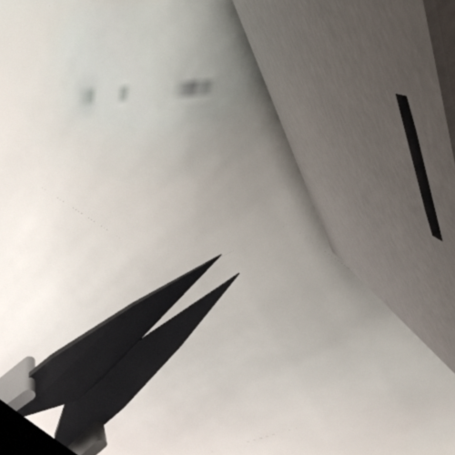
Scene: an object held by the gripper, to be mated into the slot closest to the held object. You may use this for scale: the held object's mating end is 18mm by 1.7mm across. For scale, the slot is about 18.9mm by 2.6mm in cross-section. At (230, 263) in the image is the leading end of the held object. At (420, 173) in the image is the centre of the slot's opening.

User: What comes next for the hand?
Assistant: Tilt the object's back end 10° toward the top of the picture, pivoting on its leading end. Twist it 5° counterclockwise, as seen from its back end. Shift the object 2 mm toward the bottom of the picture. Then slide it straight in.
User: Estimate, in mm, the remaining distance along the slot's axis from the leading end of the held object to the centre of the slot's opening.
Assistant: 19 mm
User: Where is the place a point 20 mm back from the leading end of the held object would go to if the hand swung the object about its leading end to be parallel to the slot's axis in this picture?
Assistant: (102, 341)
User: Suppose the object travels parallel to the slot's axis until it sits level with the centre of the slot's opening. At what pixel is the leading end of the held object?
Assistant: (411, 154)
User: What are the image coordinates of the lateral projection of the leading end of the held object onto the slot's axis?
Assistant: (239, 278)
